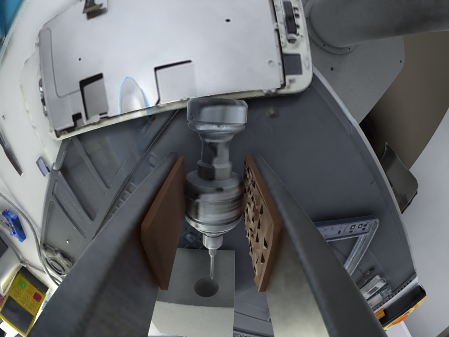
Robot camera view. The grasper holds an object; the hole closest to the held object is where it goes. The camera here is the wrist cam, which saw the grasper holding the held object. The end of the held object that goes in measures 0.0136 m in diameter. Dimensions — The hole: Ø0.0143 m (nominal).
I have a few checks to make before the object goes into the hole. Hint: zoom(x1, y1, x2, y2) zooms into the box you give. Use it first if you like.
zoom(160, 210, 270, 320)
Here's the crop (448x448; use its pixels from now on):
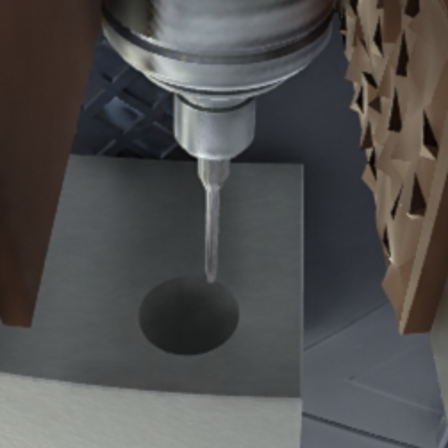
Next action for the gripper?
Tilt the object's back end 4 degrees left and 4 degrees to the near side, pivoting on its leading end. Shift the object 3.6 mm left and 1.1 mm to the near side. Then slide it straight in.
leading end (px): (210, 281)
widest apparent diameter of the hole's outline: 101 px
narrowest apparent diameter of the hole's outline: 79 px
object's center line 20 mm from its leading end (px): (213, 178)
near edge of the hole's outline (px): (193, 355)
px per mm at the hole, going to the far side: 5.6
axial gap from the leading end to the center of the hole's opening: 6.3 mm
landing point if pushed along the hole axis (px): (213, 305)
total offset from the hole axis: 3.8 mm
